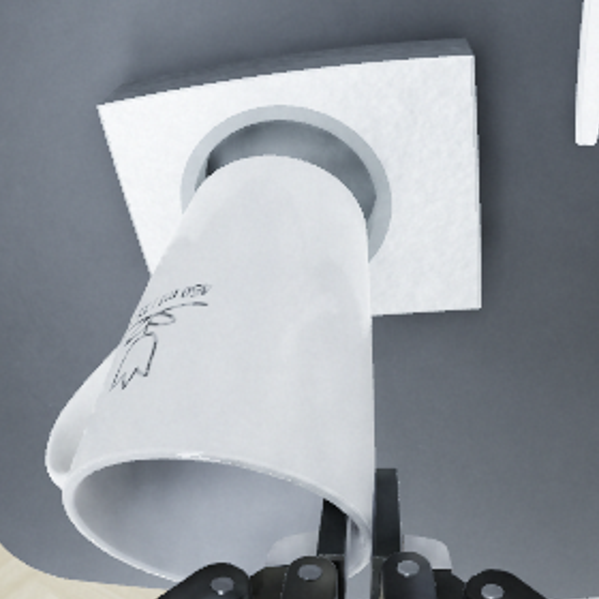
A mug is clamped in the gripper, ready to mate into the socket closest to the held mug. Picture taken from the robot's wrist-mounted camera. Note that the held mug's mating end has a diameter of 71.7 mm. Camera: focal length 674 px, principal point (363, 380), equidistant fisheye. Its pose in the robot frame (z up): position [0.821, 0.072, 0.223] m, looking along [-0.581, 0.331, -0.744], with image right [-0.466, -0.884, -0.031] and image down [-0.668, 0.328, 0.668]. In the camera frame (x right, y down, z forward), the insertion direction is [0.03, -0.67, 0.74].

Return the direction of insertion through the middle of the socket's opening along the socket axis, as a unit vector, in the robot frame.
[0.00, 0.00, -1.00]

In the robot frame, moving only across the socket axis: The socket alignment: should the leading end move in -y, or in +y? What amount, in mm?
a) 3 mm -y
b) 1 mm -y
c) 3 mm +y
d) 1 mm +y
a

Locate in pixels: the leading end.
(276, 228)

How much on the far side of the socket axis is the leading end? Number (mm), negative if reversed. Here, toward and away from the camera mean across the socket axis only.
4

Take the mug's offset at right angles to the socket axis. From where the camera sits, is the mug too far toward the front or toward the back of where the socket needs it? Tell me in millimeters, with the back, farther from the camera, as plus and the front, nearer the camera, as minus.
+4 mm

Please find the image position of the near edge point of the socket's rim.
(308, 123)

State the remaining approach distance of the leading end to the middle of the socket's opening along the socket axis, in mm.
12 mm

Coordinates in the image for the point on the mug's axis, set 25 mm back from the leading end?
(267, 272)

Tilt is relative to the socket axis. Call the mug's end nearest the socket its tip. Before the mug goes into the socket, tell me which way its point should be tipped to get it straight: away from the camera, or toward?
Away

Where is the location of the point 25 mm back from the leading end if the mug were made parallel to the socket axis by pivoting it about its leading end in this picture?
(267, 263)

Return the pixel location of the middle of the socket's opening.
(284, 206)

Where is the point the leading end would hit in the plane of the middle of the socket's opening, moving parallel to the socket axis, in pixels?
(281, 214)

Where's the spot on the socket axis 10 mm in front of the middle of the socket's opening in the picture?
(281, 217)

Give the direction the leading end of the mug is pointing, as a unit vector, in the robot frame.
[0.14, -0.09, -0.99]

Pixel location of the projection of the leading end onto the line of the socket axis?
(280, 220)

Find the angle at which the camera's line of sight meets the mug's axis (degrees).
40

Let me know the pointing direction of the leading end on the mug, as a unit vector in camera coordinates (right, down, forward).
[0.04, -0.78, 0.62]

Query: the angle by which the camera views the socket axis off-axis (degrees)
28

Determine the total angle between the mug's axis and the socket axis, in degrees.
10
